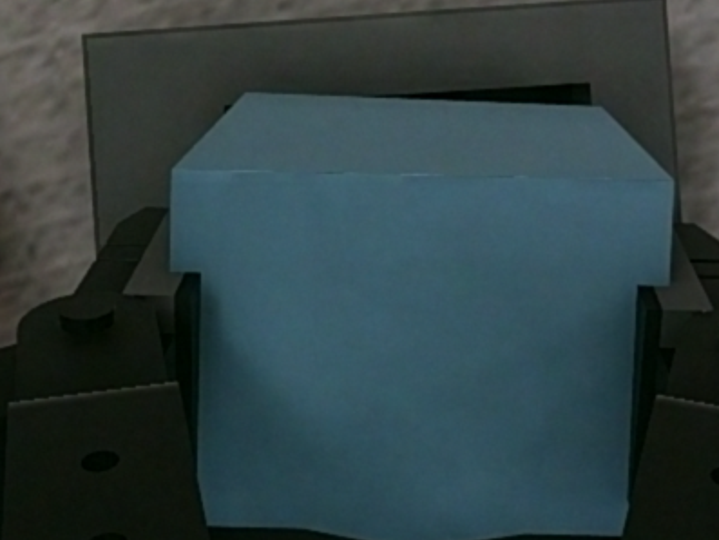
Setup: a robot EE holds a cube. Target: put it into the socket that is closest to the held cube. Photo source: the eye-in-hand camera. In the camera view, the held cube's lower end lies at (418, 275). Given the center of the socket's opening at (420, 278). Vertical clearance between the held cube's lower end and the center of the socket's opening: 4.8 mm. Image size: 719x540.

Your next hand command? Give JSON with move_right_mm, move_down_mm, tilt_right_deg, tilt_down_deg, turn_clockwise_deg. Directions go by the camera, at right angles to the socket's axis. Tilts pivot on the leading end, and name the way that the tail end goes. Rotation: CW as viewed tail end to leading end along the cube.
{"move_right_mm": 0.3, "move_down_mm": 1.3, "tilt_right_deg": 1, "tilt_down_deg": -6, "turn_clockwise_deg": -6}

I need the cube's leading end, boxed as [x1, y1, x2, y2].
[236, 92, 602, 452]

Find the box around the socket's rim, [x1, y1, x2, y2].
[223, 79, 616, 480]

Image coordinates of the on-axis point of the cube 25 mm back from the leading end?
(416, 333)

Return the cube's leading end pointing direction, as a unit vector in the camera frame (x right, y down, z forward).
[-0.02, -0.08, 1.00]

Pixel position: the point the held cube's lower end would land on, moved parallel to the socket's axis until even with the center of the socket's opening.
(417, 269)
